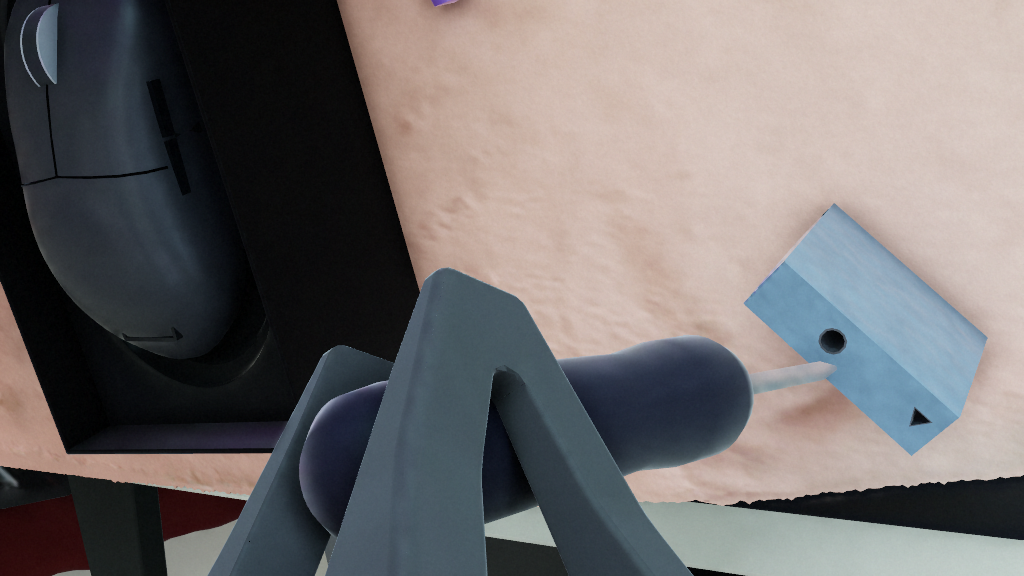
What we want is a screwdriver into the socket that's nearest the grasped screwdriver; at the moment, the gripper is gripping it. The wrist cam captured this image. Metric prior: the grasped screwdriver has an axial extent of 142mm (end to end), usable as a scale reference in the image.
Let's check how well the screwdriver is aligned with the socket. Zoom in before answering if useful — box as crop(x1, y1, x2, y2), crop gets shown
crop(690, 320, 890, 520)
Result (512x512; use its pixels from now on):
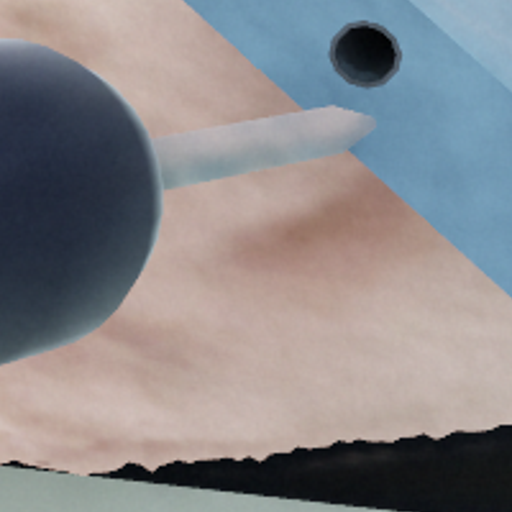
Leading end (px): [369, 122]
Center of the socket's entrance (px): [365, 54]
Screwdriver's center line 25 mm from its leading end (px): [236, 152]
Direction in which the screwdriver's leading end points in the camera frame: [0.63, -0.03, 0.78]
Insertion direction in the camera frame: [0.47, -0.34, 0.81]
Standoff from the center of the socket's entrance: 14.8 mm
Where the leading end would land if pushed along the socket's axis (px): [410, 54]
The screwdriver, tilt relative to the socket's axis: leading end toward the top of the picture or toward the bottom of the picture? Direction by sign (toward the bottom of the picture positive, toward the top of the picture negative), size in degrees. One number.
+16
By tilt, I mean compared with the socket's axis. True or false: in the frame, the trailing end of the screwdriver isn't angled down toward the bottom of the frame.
True
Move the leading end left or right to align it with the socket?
Left
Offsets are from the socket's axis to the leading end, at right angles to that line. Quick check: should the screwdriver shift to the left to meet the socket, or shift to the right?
It should shift to the left.
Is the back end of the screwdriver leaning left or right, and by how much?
Left, 12°
